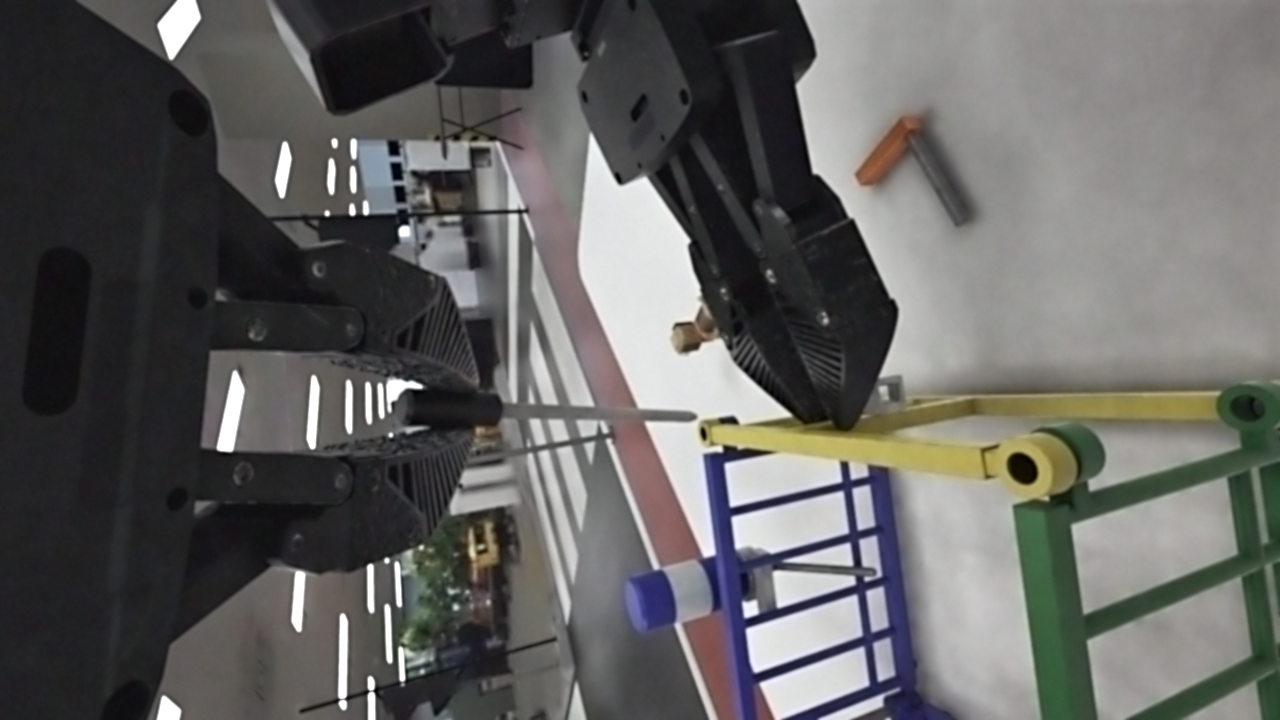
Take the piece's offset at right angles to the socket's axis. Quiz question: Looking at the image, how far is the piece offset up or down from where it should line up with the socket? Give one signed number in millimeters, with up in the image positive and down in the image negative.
+9 mm
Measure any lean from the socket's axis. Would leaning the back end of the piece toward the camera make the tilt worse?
Yes
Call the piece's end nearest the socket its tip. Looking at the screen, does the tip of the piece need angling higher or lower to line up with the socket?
Higher
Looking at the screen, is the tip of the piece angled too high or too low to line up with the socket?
Too low
